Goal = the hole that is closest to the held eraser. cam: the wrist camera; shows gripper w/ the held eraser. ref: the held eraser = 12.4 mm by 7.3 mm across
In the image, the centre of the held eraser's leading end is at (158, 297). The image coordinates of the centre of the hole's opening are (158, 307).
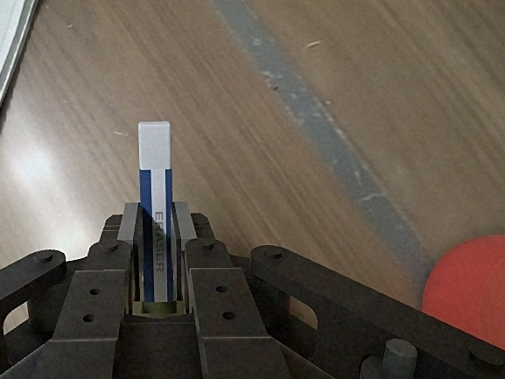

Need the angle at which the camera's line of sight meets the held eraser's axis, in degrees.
56 deg

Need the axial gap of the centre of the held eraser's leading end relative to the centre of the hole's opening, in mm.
7.0 mm

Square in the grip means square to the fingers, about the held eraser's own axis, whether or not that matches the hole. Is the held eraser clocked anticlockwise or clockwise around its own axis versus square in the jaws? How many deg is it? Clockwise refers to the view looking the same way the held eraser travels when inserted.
anticlockwise, 1 deg

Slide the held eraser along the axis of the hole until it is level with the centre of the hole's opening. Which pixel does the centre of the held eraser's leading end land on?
(159, 312)

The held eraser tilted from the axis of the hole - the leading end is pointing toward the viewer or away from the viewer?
away

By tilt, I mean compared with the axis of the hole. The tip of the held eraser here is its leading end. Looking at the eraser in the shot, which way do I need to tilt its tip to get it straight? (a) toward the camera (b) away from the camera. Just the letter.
a

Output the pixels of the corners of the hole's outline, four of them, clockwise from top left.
(142, 301), (176, 301), (176, 313), (140, 313)

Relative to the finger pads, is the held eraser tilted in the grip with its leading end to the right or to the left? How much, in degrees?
0 deg

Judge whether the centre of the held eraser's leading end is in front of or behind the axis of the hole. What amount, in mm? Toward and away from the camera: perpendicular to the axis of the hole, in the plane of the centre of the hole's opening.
in front, 4.8 mm

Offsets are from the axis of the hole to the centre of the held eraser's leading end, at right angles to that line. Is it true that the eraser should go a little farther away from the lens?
Yes

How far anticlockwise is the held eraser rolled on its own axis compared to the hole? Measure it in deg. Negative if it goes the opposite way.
3

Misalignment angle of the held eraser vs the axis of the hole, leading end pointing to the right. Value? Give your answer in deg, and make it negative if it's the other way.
-1
